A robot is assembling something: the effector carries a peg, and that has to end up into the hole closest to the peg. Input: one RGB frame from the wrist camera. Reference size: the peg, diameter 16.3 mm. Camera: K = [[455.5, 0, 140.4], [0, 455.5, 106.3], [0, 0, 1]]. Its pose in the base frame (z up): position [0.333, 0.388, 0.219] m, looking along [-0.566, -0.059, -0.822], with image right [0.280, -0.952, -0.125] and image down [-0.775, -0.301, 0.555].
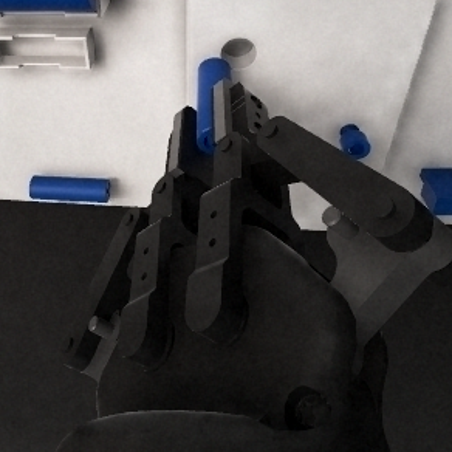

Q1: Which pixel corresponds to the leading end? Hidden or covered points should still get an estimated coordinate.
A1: [214, 70]
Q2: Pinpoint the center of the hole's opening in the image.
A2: [238, 54]
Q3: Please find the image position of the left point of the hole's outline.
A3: [220, 55]
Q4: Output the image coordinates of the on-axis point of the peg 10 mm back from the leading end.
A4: [214, 83]
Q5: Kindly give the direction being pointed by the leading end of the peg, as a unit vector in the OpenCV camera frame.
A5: [0.10, -0.65, 0.75]
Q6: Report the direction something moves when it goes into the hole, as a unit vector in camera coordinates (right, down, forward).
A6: [0.12, -0.56, 0.82]
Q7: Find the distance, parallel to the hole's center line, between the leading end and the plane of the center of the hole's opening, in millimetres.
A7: 2.8 mm
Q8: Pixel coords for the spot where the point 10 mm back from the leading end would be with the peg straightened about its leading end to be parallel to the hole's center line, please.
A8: [214, 81]
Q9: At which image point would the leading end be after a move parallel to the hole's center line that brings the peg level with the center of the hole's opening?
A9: [214, 68]
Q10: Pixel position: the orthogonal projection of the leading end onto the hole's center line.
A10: [238, 57]
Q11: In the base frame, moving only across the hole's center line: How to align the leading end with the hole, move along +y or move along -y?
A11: -y
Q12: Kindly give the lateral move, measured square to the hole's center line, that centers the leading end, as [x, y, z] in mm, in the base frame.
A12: [11.0, -8.0, 0.0]
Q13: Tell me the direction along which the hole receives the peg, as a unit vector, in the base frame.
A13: [0.00, 0.00, -1.00]
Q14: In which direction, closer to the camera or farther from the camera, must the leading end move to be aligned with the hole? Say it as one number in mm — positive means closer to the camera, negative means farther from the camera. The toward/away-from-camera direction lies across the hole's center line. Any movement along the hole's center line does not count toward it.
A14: +6.5
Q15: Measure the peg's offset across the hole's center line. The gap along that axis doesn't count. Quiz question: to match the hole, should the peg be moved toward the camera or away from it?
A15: Toward it
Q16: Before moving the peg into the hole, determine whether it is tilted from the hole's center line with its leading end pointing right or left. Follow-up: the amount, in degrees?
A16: 0°
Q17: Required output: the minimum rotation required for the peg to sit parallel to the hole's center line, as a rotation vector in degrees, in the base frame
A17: [-3, 6, 0]
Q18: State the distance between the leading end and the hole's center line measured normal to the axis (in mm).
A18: 13.6 mm
